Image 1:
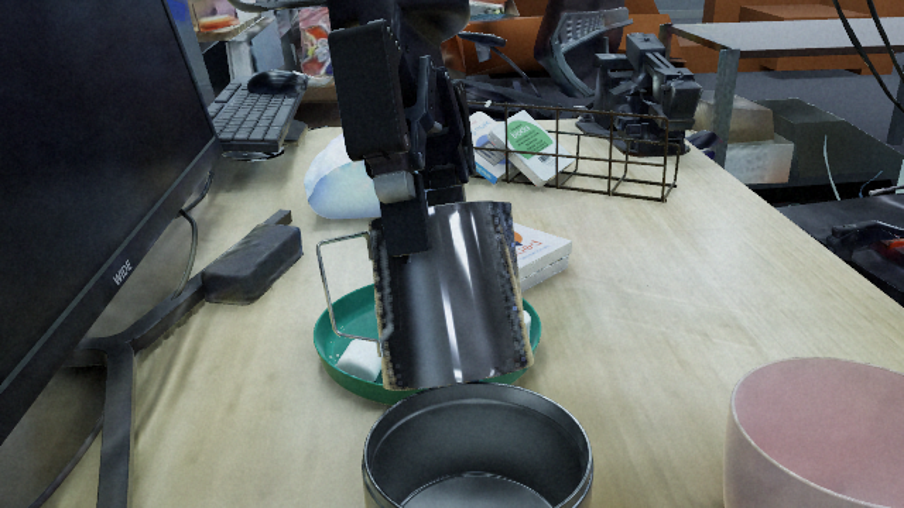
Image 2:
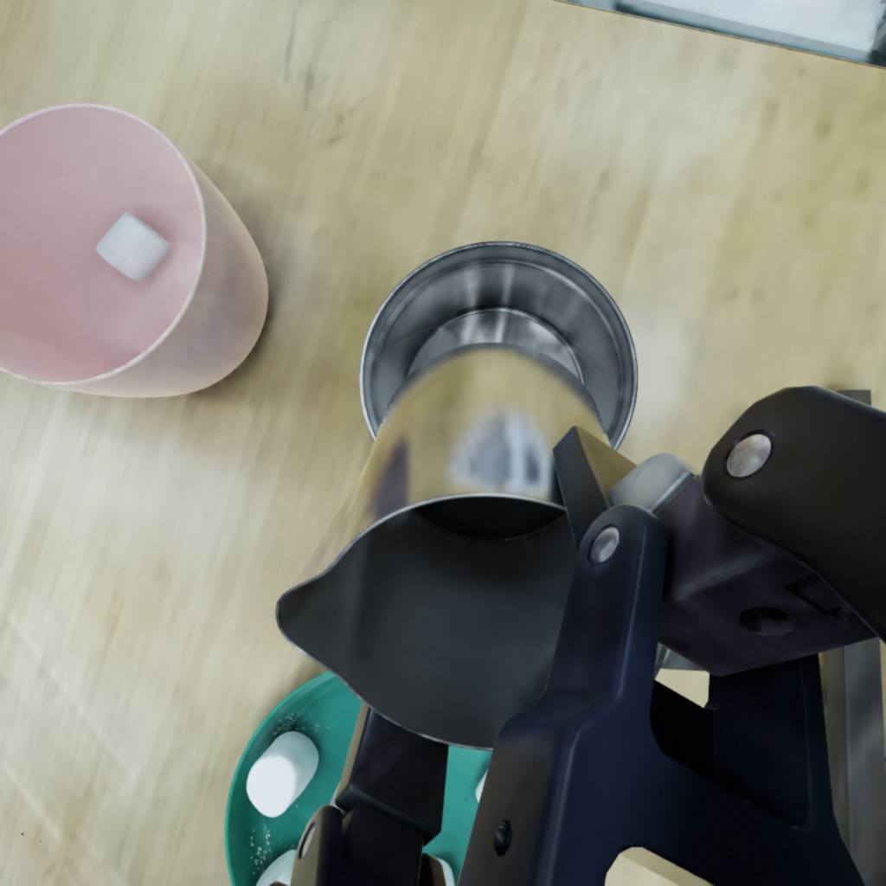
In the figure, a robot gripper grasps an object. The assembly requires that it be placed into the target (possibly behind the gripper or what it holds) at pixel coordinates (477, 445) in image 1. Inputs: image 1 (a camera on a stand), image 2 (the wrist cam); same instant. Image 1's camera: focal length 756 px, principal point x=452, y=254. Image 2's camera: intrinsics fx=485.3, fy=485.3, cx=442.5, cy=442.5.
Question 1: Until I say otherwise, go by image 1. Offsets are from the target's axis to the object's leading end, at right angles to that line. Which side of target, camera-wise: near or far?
Far.
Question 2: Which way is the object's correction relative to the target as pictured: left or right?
Right
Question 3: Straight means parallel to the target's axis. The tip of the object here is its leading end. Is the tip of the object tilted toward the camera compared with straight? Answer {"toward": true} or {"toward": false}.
{"toward": true}
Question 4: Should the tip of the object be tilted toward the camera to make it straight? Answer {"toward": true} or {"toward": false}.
{"toward": false}
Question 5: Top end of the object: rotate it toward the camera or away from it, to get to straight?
Toward
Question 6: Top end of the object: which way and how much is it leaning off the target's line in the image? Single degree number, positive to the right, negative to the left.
-9°
